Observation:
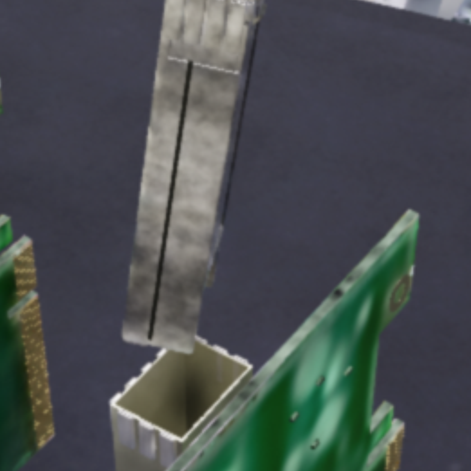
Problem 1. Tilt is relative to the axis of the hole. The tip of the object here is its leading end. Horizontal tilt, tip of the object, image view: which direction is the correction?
Right

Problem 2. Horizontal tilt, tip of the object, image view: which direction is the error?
Left

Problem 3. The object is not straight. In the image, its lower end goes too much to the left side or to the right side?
left

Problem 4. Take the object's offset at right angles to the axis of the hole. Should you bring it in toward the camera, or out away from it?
In toward the camera

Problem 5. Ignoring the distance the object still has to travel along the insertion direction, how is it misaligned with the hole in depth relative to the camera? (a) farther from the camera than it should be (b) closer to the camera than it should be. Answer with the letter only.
a

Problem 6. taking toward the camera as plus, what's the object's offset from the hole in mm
-7.1 mm

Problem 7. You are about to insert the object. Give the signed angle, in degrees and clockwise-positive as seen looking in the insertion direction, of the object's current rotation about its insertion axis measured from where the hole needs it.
-24°

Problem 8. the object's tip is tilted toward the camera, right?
yes

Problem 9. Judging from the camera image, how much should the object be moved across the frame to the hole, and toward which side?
1.5 mm toward the right
